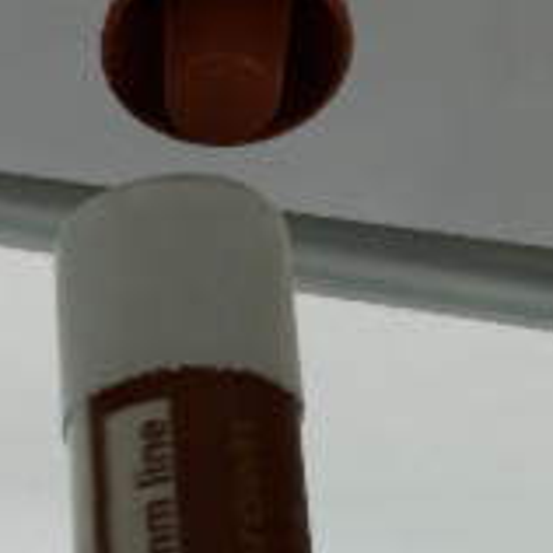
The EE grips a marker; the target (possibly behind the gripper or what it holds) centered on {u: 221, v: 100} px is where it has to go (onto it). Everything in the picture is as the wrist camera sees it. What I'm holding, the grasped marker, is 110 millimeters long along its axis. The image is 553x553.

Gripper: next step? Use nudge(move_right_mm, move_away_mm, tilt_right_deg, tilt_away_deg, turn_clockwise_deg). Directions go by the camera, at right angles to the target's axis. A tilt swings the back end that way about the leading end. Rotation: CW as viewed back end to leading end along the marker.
nudge(3.2, -9.5, -7, -13, 0)
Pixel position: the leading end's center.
[168, 236]
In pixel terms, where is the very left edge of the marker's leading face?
[51, 244]
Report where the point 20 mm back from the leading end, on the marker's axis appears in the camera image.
[186, 465]
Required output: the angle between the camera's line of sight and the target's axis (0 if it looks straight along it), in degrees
40 degrees
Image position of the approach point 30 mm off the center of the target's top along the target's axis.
[203, 394]
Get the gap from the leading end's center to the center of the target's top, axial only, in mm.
4.7 mm
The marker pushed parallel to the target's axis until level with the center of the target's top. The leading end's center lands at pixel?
[171, 194]
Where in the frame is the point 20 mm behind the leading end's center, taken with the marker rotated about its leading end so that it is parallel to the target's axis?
[153, 428]
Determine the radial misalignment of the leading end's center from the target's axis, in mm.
10.1 mm
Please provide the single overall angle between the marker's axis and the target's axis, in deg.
15 degrees
